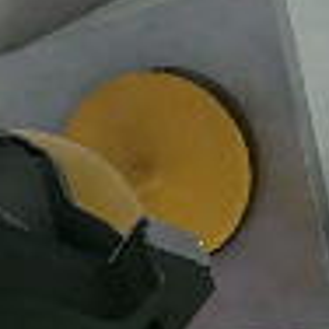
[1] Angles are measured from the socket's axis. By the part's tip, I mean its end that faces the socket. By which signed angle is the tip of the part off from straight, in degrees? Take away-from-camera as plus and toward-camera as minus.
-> +7°
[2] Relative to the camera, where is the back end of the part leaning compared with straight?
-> Toward the camera
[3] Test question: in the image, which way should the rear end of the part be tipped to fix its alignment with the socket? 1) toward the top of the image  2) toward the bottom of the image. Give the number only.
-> 1
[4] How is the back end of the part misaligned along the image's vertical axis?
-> Tilted down
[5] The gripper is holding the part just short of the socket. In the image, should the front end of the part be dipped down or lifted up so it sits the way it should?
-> down
